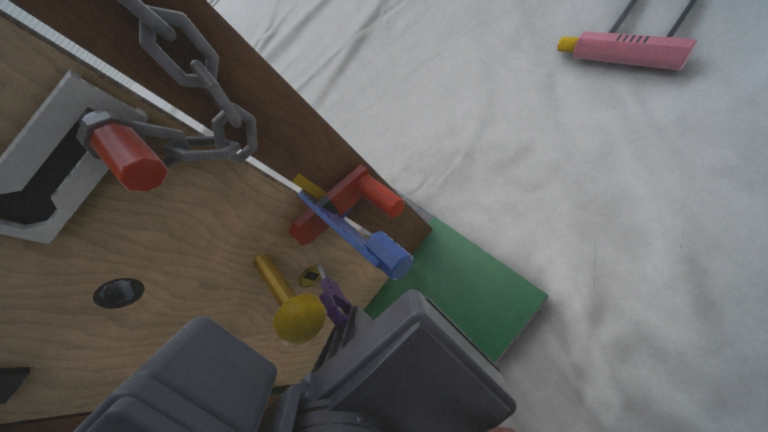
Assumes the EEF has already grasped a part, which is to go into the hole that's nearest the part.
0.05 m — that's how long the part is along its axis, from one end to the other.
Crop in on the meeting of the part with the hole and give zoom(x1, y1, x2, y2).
zoom(270, 210, 370, 310)
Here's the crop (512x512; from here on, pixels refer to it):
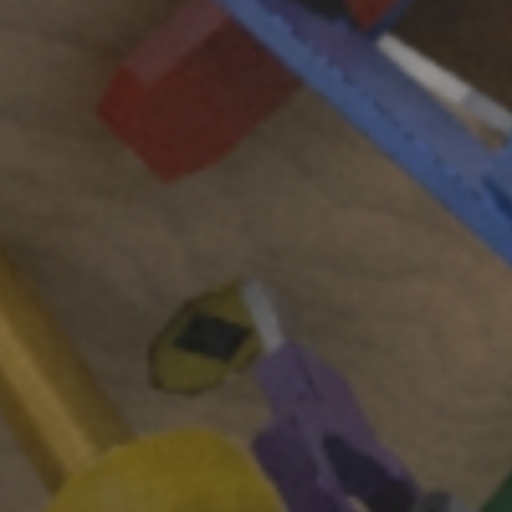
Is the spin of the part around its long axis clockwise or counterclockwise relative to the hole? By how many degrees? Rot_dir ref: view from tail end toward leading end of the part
Hard to tell from this view: somewhere between 21° clockwise and 10° counterclockwise. A closer look or another angle would help.
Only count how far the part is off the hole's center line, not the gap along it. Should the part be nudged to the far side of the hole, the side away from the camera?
Yes
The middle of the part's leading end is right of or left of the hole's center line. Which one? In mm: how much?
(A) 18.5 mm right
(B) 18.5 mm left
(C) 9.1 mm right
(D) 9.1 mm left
C
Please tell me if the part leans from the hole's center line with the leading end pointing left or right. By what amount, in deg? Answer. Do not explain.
right, 12°
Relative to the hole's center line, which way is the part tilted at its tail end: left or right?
left
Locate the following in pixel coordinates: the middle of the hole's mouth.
x=213, y=338
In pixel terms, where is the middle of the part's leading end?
x=261, y=287
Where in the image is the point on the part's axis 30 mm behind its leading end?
x=342, y=462
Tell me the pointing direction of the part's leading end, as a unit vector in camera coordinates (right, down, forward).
[-0.47, -0.60, 0.65]
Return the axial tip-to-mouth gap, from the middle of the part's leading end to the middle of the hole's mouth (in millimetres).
3.0 mm
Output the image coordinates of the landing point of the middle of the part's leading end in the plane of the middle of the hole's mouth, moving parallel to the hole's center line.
x=249, y=274
